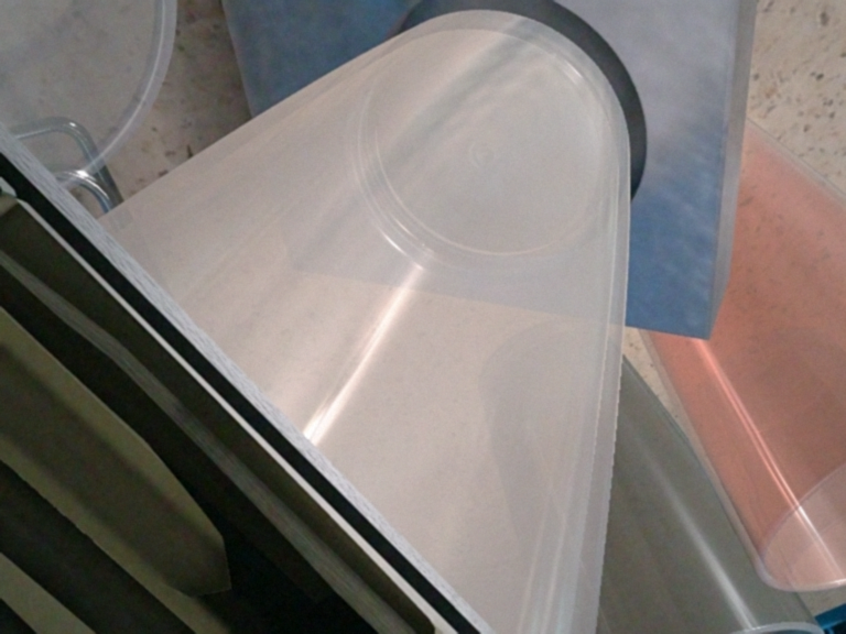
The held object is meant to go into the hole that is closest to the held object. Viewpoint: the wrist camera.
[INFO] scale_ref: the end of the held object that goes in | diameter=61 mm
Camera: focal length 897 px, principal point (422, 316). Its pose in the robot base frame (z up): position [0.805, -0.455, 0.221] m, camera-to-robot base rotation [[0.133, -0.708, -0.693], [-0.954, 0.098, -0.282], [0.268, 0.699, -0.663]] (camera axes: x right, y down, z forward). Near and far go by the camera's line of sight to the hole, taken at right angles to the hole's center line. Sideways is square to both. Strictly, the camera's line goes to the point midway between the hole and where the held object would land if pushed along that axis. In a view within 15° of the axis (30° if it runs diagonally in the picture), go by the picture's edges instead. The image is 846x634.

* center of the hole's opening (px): (499, 133)
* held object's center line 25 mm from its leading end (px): (456, 203)
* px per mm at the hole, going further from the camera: 4.0
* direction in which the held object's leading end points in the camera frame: [0.31, -0.56, 0.77]
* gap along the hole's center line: 4 mm
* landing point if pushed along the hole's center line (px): (496, 139)
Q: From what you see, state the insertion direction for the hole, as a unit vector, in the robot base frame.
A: [0.00, -0.65, -0.76]
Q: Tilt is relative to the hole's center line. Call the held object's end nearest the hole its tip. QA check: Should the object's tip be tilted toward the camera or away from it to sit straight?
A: The tip should be tilted 7° toward the camera.
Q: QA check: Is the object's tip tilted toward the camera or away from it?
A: The tip is tilted 7° away from the camera.
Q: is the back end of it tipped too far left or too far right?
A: right
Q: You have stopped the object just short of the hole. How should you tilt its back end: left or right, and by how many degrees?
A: Left, 4°
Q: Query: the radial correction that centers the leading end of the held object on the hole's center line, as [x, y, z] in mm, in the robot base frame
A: [1.5, -0.2, 0.2]
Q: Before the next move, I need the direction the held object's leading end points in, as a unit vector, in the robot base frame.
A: [-0.09, -0.56, -0.82]
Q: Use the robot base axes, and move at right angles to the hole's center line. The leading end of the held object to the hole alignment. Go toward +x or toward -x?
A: +x
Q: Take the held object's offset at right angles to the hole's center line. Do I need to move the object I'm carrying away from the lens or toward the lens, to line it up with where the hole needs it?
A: I need to move it toward the lens.
